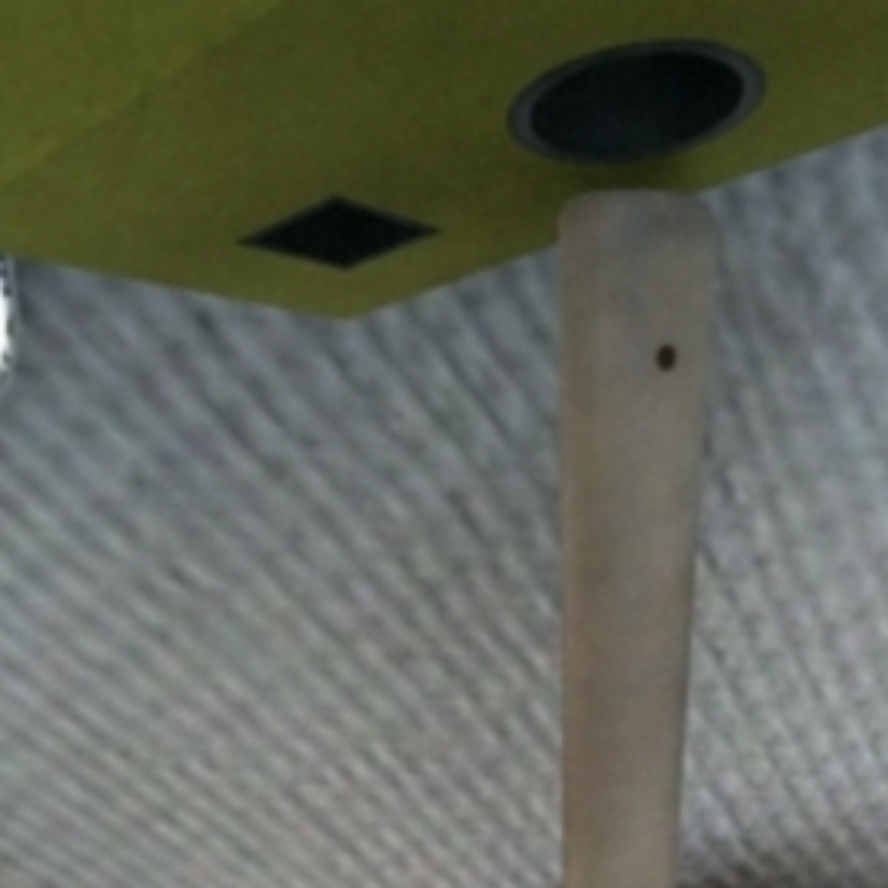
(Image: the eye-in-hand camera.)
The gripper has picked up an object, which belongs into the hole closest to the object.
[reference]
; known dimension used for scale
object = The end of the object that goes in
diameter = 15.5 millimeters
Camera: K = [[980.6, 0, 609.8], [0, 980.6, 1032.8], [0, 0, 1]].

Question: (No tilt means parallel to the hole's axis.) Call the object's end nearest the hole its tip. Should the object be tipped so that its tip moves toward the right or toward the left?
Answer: Its tip should move toward the left.
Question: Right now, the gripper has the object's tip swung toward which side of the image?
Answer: Right
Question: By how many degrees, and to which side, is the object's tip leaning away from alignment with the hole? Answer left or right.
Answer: 7.4 degrees, right
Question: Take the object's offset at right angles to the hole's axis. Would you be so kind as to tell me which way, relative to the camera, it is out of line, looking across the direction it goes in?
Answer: Away from the camera
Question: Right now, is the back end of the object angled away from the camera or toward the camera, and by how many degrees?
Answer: Away from the camera, 9.2 degrees
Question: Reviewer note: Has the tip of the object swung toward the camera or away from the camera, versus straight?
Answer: The tip has swung 9.2° toward the camera.
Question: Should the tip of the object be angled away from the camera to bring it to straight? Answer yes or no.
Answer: yes
